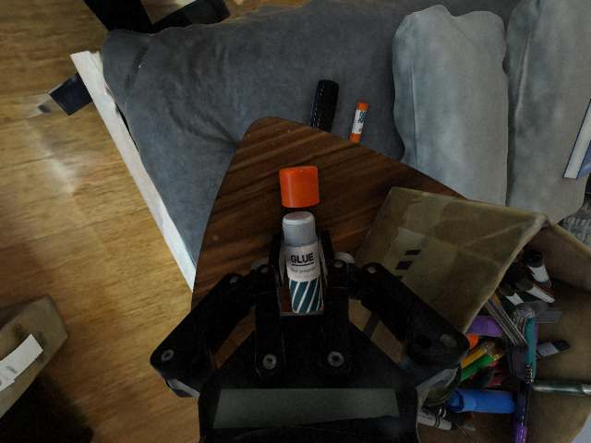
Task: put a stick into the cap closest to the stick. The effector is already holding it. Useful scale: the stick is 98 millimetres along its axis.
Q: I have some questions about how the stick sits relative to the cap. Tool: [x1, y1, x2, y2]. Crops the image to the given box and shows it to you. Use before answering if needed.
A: [210, 160, 360, 310]
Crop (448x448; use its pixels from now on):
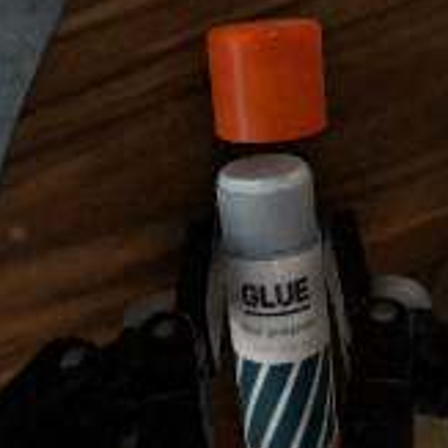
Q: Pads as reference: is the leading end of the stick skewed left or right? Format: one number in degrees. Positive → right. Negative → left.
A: -1
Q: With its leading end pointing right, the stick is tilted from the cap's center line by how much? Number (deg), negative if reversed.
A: -1
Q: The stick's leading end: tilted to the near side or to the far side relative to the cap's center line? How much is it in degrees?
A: 1° to the near side
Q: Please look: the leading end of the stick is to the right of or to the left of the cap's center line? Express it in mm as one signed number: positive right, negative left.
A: -3.1
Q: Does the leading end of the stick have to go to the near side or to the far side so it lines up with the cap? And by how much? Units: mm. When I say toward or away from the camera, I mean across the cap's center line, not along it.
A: Hard to tell from this view: probably between 9.0 mm to the near side and 3.0 mm to the far side. I'd look again from closer, or from another side.
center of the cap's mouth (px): (271, 128)
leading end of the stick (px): (262, 165)
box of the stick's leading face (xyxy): [217, 152, 306, 181]
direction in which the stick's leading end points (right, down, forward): [-0.11, -0.94, -0.32]
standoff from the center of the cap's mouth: 9.2 mm
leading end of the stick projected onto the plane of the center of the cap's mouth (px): (259, 130)
